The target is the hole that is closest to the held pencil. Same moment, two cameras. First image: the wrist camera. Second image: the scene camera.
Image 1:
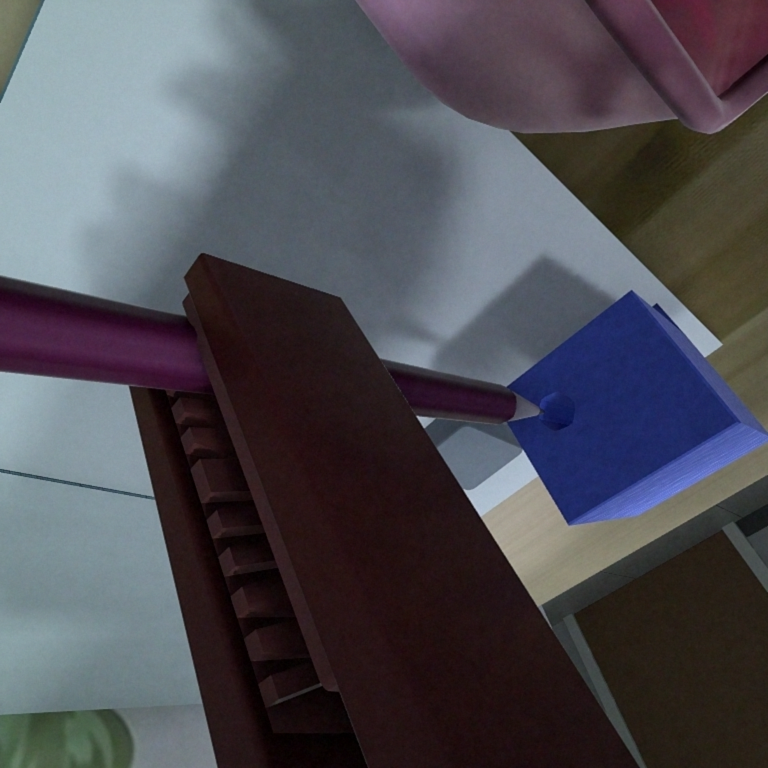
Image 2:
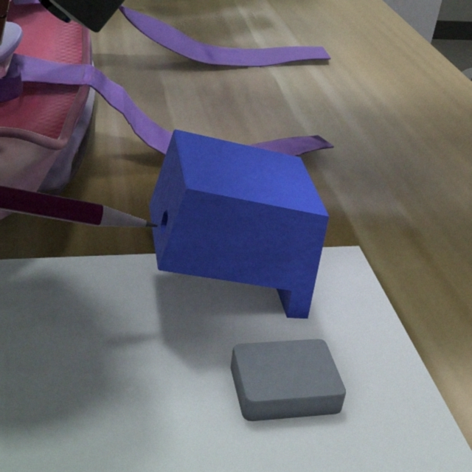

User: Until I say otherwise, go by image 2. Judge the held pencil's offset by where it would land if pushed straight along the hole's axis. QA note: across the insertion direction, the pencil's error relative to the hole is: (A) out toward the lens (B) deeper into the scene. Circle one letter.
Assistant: A
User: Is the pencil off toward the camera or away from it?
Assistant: toward
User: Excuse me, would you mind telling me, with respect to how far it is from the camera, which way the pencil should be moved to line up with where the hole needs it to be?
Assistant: Farther from the camera
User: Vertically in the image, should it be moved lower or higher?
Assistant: Higher
